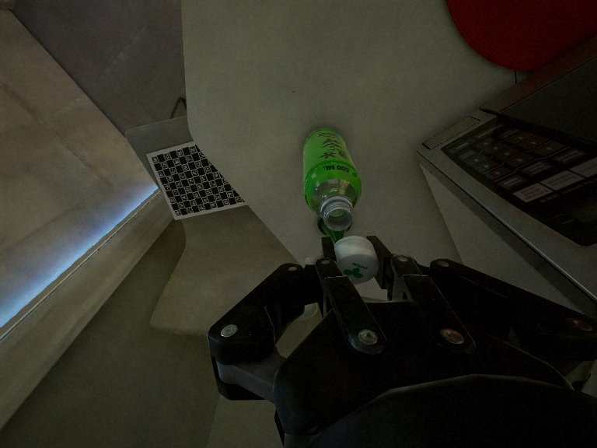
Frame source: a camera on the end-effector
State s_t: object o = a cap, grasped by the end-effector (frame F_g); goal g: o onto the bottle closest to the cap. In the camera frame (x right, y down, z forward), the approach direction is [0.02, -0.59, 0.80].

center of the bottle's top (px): (338, 220)
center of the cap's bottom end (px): (351, 251)
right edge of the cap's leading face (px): (373, 247)
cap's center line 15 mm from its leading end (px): (355, 267)
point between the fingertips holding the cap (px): (348, 248)
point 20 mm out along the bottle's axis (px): (341, 234)
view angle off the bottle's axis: 36.5°
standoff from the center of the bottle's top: 53.9 mm
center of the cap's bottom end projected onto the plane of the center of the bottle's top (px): (341, 209)
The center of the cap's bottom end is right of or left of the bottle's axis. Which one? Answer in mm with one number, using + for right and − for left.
4.5
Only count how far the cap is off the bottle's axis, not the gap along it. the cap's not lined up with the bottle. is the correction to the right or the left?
to the left
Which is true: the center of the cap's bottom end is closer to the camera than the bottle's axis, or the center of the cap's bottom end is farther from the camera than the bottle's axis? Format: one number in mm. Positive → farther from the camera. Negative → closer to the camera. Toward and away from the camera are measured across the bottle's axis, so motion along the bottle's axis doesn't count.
-11.2
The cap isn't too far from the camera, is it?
No, it isn't.
